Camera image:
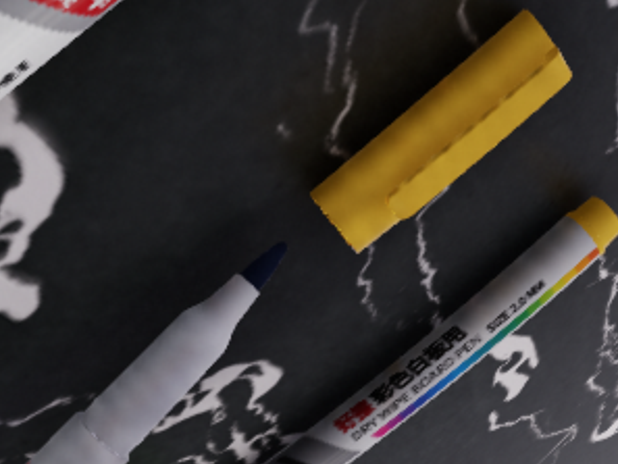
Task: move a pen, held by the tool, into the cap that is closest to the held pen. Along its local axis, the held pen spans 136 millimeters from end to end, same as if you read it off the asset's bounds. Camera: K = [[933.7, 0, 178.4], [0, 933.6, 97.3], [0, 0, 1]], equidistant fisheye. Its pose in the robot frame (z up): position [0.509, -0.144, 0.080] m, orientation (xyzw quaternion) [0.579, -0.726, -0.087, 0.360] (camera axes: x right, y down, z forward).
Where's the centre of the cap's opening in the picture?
(333, 223)

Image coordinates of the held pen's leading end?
(285, 242)

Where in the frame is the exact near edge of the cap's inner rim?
(333, 223)

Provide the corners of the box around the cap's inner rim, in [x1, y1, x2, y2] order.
[312, 197, 353, 249]

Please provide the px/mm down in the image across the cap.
7.2

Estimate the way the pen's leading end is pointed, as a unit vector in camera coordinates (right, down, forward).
[0.68, -0.72, 0.11]

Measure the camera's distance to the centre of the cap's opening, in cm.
13.1 cm

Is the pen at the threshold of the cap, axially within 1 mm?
No

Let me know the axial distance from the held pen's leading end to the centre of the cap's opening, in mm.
6.8 mm

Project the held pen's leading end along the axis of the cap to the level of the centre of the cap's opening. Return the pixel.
(324, 212)

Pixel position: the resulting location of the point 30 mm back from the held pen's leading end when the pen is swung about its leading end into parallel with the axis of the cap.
(118, 372)

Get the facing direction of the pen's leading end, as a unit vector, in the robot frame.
[0.45, -0.88, -0.19]

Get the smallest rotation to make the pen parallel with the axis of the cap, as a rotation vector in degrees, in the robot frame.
[-10, -5, 0]

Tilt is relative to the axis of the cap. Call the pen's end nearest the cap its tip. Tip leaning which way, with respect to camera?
Away from the camera.

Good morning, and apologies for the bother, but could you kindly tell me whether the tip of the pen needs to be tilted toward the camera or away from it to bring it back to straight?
Toward

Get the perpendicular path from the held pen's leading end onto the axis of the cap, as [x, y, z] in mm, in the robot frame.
[-1.7, -0.8, 1.2]

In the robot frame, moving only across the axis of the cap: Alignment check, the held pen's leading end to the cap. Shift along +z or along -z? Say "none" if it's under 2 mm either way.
none

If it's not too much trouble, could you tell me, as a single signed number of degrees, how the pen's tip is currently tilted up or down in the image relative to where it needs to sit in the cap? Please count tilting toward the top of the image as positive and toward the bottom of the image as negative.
+9°

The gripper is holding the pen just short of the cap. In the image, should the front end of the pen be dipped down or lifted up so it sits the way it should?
down
